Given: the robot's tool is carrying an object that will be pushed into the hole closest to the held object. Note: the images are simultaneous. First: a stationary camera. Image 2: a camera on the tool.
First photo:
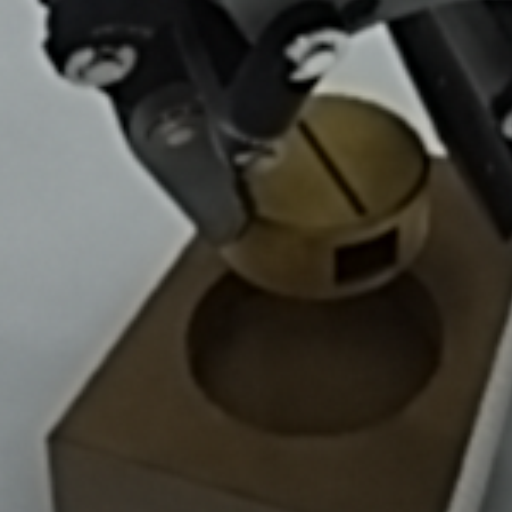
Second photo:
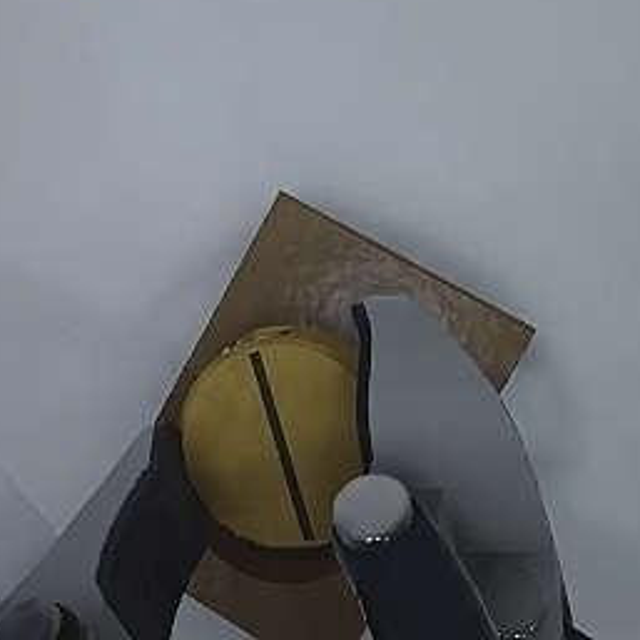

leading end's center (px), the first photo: [322, 223]
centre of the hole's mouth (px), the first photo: [316, 330]
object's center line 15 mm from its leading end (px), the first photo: [321, 158]
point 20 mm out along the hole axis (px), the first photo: [316, 237]
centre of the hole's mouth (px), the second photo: [282, 482]
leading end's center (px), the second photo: [293, 416]
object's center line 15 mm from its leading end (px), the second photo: [282, 444]
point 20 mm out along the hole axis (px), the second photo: [268, 525]
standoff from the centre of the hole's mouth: 9 mm
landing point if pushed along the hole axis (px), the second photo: [297, 405]
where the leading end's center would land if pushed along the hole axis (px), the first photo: [322, 260]

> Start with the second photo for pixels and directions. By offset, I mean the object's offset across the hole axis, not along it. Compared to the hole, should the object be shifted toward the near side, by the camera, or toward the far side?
Toward the far side, 18 mm.

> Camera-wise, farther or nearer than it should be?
Nearer

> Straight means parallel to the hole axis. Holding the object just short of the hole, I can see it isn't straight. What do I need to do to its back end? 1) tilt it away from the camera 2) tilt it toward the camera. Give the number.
2

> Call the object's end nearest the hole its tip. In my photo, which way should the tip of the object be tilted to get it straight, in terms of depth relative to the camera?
Away from the camera
